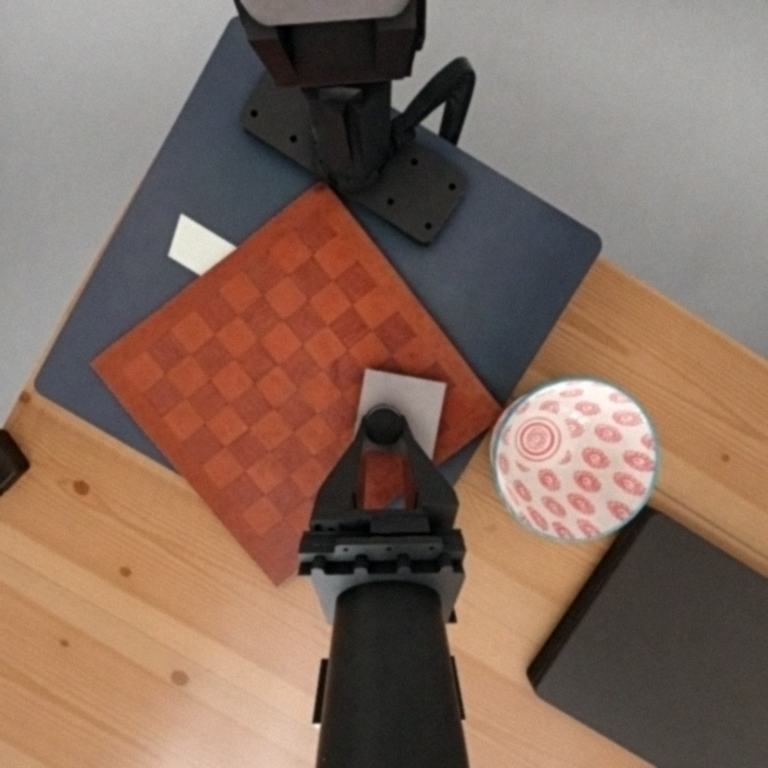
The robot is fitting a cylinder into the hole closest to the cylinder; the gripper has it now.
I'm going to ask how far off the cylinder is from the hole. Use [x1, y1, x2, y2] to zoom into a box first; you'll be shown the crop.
[320, 380, 420, 480]
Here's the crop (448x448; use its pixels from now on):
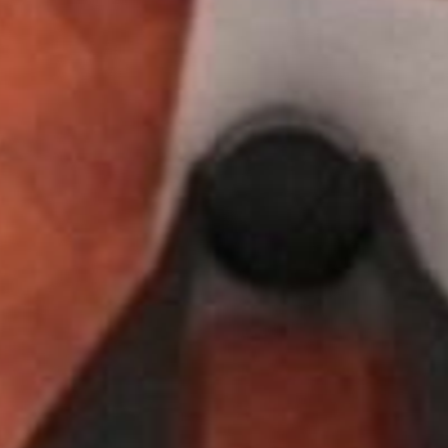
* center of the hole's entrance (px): [284, 194]
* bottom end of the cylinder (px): [286, 186]
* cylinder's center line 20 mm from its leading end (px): [286, 209]
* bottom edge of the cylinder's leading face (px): [286, 261]
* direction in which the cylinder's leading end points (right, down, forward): [0.00, -0.04, 1.00]
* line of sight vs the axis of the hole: 12 degrees
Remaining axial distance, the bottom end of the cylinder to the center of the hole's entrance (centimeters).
Hard to tell from nearly end-on: about 0.00 to 0.50 cm. A side view would settle it.
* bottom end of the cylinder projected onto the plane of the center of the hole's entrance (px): [286, 184]
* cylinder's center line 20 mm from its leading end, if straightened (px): [286, 209]
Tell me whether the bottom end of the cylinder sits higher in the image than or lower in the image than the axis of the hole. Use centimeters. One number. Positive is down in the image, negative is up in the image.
-0.19
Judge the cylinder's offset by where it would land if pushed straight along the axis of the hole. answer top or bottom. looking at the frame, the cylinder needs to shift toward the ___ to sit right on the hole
bottom
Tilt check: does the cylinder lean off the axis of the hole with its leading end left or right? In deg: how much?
0 degrees
